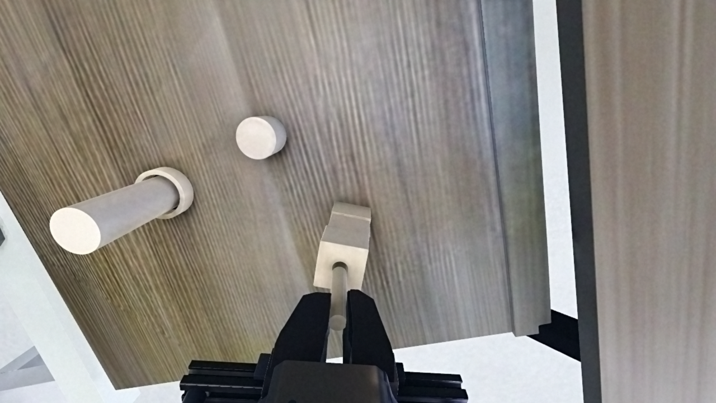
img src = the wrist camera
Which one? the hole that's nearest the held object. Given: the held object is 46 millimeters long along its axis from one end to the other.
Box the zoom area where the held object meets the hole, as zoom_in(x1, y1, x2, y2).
zoom_in(270, 230, 370, 330)
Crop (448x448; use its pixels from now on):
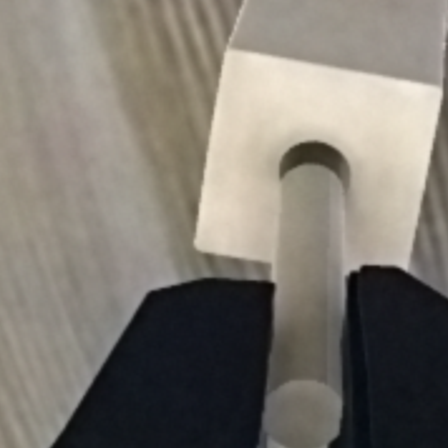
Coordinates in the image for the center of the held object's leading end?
(310, 191)
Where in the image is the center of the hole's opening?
(314, 173)
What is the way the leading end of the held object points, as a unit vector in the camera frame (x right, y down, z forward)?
[-0.04, -0.27, 0.96]
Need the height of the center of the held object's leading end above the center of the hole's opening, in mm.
1.2 mm
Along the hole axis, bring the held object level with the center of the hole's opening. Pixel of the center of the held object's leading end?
(311, 187)
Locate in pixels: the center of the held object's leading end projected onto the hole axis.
(314, 178)
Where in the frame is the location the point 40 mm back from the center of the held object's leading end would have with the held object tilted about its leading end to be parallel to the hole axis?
(278, 384)
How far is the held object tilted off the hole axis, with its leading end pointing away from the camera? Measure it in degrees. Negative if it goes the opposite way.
2.0
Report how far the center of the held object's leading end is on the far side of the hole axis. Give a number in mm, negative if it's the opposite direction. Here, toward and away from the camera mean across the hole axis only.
2.0
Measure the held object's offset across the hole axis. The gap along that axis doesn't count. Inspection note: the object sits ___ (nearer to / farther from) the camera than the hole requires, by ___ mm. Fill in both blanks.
Farther from, 2.0 mm
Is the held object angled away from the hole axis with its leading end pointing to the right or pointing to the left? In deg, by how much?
left, 3.7 degrees
